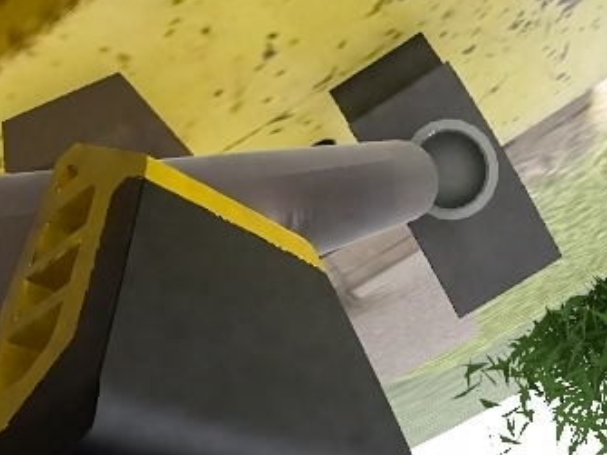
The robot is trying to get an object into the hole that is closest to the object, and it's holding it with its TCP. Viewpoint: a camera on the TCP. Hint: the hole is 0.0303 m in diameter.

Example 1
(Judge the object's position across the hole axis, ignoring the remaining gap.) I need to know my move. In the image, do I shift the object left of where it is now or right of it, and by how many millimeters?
Right of it, 19.2 mm

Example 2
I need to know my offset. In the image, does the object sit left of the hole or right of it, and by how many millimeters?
Left of it, 19.2 mm

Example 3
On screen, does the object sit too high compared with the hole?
No

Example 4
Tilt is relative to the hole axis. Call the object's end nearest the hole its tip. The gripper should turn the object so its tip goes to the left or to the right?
So the tip goes to the left.

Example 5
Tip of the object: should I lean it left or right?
Left.

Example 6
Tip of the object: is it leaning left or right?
Right.

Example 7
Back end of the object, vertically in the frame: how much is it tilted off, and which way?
4°, down
